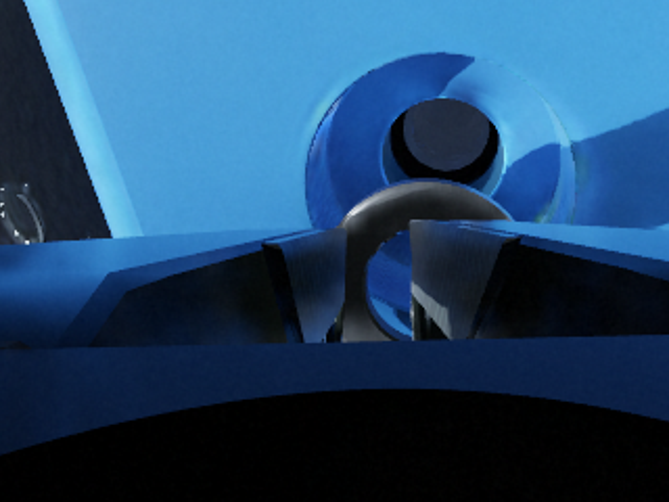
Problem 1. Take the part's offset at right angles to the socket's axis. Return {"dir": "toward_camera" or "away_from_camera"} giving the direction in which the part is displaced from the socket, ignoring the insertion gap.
{"dir": "away_from_camera"}
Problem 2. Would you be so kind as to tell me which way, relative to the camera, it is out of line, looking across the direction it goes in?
Away from the camera
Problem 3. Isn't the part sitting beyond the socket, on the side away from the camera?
Yes
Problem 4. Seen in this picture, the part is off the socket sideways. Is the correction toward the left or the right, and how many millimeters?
Toward the right, 0.7 mm
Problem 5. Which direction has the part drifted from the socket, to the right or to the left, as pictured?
It has drifted to the left.
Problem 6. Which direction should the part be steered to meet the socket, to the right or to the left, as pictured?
It should be steered to the right.
